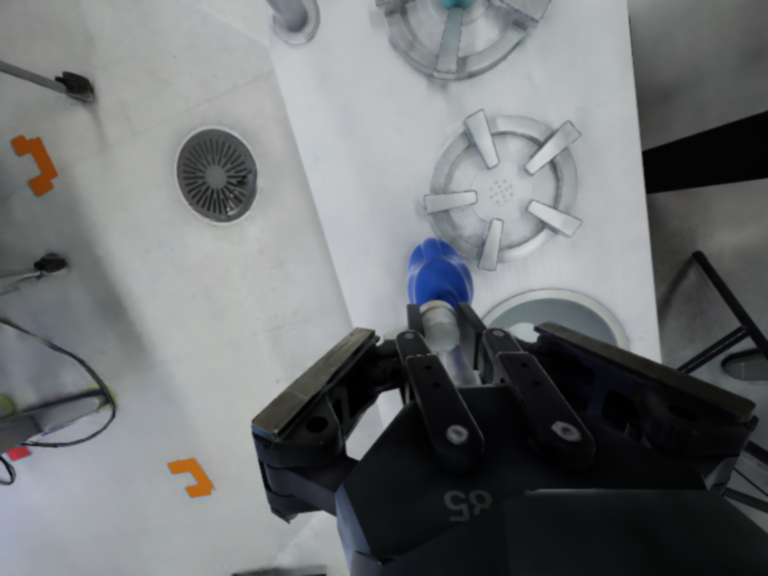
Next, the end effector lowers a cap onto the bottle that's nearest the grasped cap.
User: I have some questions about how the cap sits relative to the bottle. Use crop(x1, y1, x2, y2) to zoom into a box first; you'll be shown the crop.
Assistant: crop(370, 250, 470, 350)
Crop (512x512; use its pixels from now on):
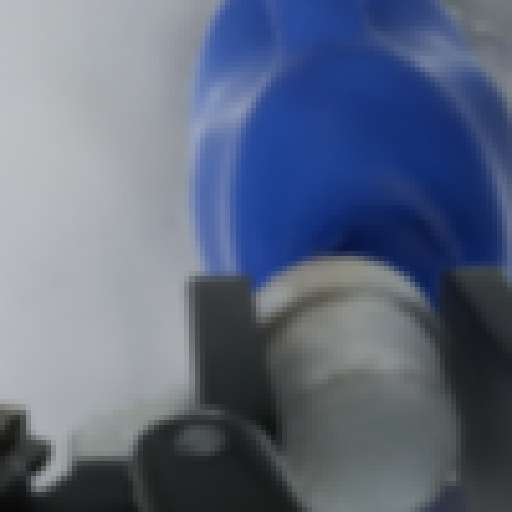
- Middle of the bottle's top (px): [382, 286]
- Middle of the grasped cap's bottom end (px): [334, 351]
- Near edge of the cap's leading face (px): [313, 256]
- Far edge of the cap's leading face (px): [355, 442]
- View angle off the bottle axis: 17°
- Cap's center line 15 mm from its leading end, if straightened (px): [342, 396]
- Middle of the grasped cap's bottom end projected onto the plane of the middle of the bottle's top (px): [327, 303]
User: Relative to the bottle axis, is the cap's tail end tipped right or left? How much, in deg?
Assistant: 4° right
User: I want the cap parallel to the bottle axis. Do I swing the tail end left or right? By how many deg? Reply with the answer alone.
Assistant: 4° left
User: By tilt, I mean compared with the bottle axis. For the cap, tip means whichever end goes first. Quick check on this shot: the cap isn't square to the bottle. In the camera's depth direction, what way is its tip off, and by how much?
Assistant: Toward the camera, 7°
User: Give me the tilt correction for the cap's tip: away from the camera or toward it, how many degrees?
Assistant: Away from the camera, 7°
